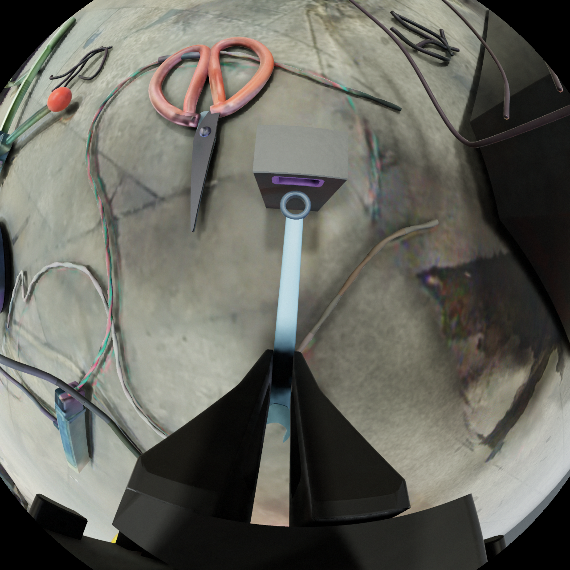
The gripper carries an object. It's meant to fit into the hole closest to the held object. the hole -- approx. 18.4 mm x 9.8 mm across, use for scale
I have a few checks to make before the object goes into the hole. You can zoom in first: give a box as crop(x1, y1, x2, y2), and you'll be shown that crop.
crop(190, 150, 370, 330)
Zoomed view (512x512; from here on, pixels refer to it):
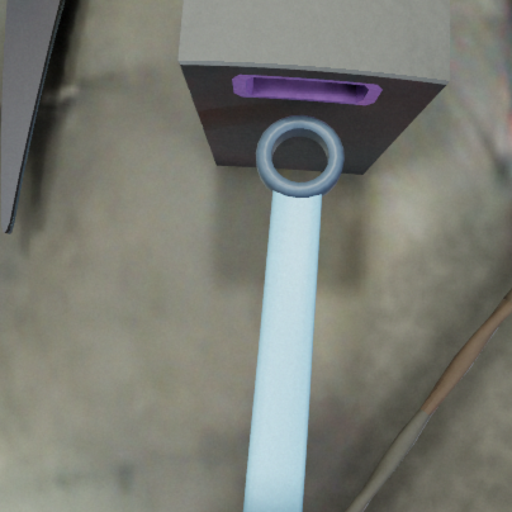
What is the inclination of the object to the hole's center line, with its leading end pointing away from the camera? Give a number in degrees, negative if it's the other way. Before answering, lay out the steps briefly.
Leading end at (302, 118)
50 mm back along its center line: (278, 432)
If it were straight, that would be at (285, 427)
The difference has a component of 6.9 px toward the camera
At about 1.31 px/mm, that's 6.9 / 1.31 = 5.3 mm
Its rear end leans asin(5.3 / 50) = 6° that way, so its leading end points away from the camera
=> 6
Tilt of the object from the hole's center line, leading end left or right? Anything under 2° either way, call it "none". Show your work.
Leading end at (302, 118)
50 mm back along its center line: (278, 432)
If it were straight, that would be at (285, 427)
The difference has a component of 6.0 px left
At about 6.34 px/mm, that's 6.0 / 6.34 = 0.9 mm
Its rear end leans asin(0.9 / 50) = 1° that way, so its leading end points right
=> none
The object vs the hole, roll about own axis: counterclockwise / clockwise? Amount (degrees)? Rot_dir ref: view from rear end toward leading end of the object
Counterclockwise, 3°
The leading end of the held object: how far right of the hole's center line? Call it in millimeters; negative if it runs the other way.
-0.3
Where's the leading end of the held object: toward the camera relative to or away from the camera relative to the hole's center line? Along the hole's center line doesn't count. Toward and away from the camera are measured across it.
Away
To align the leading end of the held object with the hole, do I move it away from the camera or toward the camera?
Toward
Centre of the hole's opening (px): (306, 90)
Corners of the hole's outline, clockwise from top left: (245, 76), (370, 86), (361, 103), (246, 95)
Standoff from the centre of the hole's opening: 3.2 mm
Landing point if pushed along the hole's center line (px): (303, 99)
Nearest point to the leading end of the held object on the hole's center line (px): (305, 109)
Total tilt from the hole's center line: 6°
